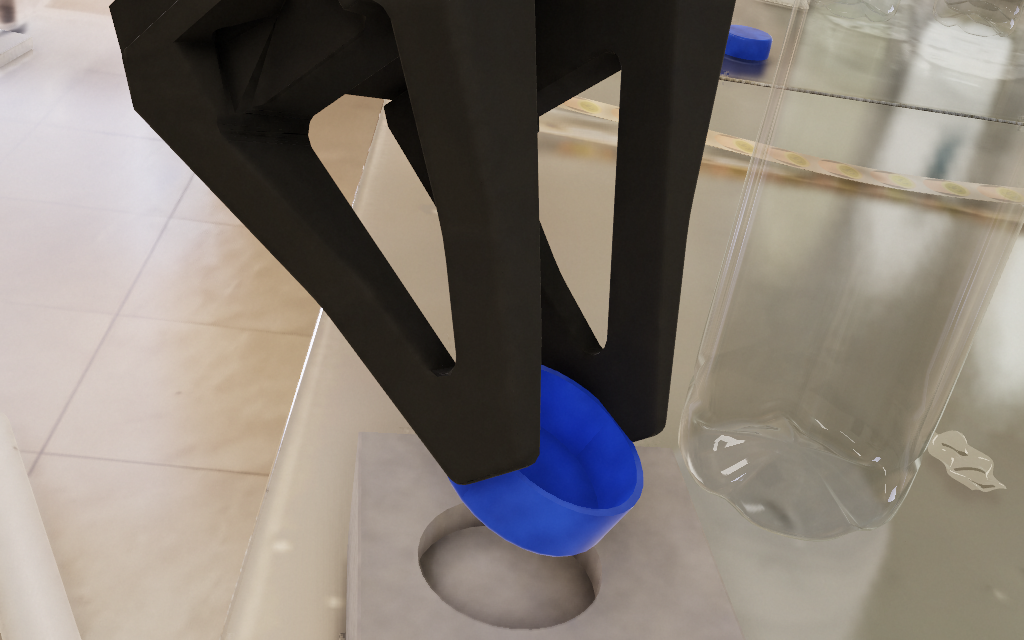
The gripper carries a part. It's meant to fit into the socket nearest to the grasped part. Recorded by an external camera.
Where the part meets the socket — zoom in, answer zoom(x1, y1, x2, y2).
zoom(270, 250, 650, 630)
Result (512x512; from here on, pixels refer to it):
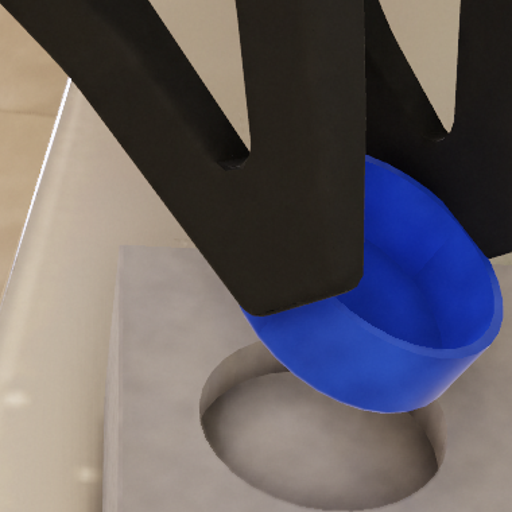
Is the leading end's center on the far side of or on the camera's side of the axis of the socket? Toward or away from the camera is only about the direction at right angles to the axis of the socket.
Camera's side
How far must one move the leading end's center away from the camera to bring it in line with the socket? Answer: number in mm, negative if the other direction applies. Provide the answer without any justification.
+12.0
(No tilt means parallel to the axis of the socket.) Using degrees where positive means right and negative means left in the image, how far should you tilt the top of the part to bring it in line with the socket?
-23°
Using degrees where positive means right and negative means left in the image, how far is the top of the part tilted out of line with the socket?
23°
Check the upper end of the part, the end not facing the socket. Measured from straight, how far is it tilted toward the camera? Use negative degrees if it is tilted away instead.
2°
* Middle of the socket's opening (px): (324, 416)
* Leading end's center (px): (337, 311)
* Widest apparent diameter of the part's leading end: 261 px
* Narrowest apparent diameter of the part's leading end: 155 px
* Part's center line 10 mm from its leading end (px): (385, 253)
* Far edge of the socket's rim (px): (339, 338)
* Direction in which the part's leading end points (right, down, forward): [-0.52, 0.70, 0.50]
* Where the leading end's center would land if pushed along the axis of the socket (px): (304, 481)
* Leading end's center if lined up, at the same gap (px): (357, 251)
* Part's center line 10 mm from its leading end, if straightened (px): (352, 239)
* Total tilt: 23°
